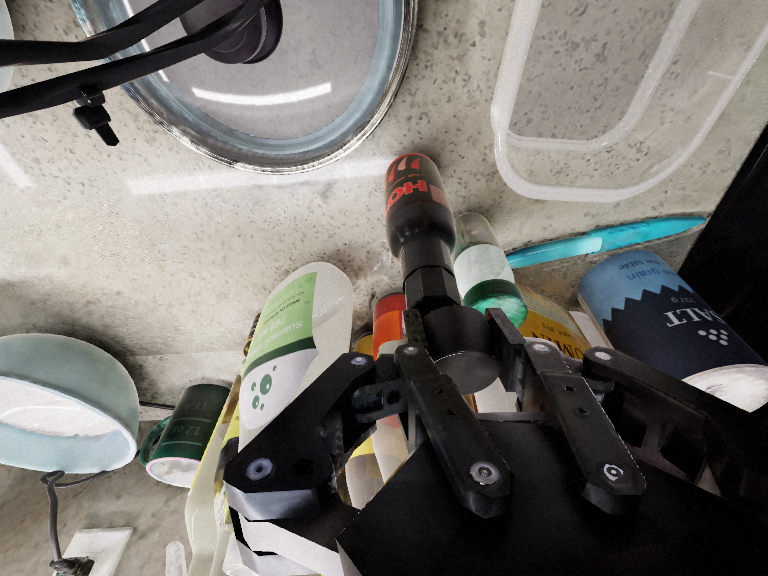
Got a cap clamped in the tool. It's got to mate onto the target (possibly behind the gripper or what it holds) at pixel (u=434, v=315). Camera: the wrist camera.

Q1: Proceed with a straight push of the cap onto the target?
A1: No. Shift the cap 6.8 mm left and 1.4 mm to the far side. Then push it straight on.
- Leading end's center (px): (451, 330)
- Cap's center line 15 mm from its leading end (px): (456, 355)
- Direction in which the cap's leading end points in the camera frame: [-0.02, -0.66, 0.76]
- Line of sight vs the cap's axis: 49°
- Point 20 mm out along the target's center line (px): (439, 345)
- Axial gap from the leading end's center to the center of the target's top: 13.1 mm
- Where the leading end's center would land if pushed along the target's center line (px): (447, 311)
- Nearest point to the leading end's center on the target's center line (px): (437, 334)
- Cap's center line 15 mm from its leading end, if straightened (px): (456, 356)
